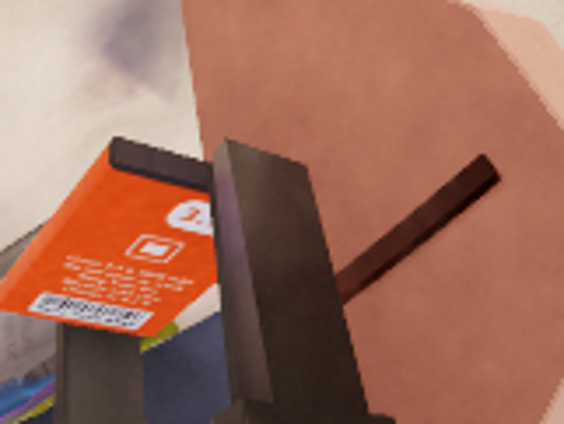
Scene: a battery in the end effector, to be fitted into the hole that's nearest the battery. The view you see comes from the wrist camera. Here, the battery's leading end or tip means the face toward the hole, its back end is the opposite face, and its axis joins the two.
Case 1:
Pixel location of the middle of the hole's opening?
[393, 247]

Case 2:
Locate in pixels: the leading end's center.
[217, 270]

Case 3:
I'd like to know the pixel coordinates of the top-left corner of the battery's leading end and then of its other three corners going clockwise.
[150, 315], [298, 183], [303, 210], [152, 339]

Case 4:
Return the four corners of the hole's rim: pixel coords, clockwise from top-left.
[300, 302], [483, 151], [503, 179], [314, 327]

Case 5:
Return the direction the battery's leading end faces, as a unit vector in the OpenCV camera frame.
[0.83, 0.28, 0.49]

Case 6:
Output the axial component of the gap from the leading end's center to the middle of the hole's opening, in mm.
24.9 mm

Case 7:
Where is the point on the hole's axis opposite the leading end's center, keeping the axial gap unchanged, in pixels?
[314, 267]

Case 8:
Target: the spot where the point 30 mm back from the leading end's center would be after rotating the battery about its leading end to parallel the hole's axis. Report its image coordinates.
[87, 295]

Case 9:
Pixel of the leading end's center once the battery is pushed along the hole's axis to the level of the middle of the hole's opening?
[301, 252]

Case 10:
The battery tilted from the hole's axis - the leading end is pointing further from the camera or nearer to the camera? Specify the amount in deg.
nearer, 12°

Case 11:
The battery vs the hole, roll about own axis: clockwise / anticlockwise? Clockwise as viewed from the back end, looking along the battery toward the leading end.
clockwise

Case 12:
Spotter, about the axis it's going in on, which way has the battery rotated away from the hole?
Clockwise

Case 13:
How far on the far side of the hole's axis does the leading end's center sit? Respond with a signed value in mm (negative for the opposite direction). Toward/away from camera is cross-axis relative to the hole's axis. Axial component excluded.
22.3

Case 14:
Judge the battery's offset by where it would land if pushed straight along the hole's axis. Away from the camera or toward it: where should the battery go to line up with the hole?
Toward it

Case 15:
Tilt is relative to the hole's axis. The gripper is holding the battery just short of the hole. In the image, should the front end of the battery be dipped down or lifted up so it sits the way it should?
up

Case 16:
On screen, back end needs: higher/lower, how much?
Lower, 20°
